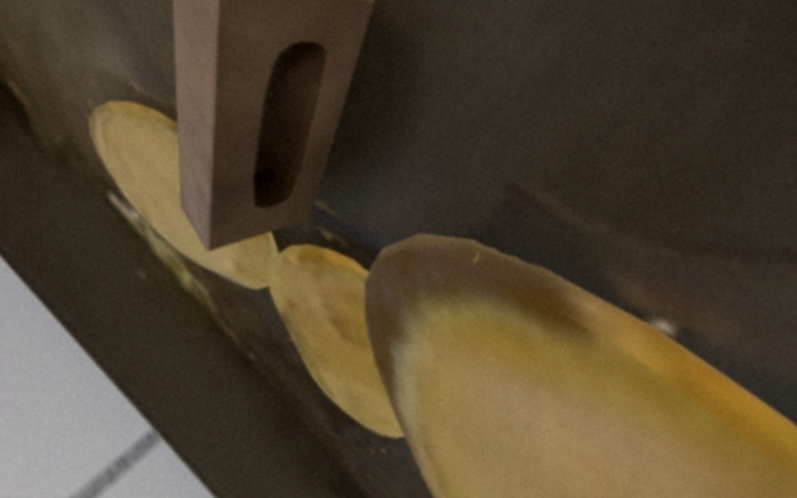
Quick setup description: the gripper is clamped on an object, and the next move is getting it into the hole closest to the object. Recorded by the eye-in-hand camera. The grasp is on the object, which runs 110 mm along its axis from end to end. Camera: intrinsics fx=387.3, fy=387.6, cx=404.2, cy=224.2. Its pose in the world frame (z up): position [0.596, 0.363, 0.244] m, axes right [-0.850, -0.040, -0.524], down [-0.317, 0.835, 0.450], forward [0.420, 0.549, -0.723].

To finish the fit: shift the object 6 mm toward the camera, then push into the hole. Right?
No. Tilt the object's back end 2.1 deg right, pivoting on its leading end. Then make that move, and slide it straight in.

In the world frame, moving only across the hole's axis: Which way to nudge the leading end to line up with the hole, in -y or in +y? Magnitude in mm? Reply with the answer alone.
-y, 5 mm

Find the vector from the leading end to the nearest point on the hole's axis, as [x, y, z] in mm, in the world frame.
[-1.0, -4.6, 3.0]

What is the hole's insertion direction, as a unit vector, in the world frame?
[0.90, -0.37, -0.25]

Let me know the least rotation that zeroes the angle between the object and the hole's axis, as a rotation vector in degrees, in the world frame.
[-1, -2, 0]

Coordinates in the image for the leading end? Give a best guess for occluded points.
(380, 259)

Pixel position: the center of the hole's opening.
(284, 138)

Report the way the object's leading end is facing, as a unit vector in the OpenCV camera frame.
[-0.58, -0.72, 0.38]

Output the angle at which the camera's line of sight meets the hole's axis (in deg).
48.9 deg

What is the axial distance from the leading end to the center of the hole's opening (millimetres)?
33 mm

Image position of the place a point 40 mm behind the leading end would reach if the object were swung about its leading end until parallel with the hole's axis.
(525, 440)

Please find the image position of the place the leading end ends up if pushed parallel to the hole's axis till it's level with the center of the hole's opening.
(293, 152)
